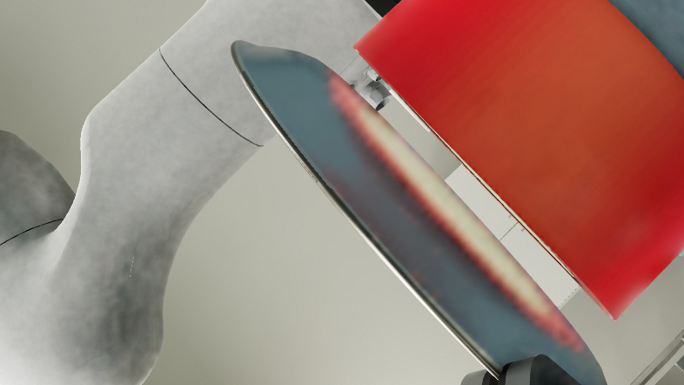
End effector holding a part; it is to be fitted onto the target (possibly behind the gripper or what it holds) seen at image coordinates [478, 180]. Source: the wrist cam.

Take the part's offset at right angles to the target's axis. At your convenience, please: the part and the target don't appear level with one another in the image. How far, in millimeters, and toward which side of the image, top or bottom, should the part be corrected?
Toward the top, 1 mm
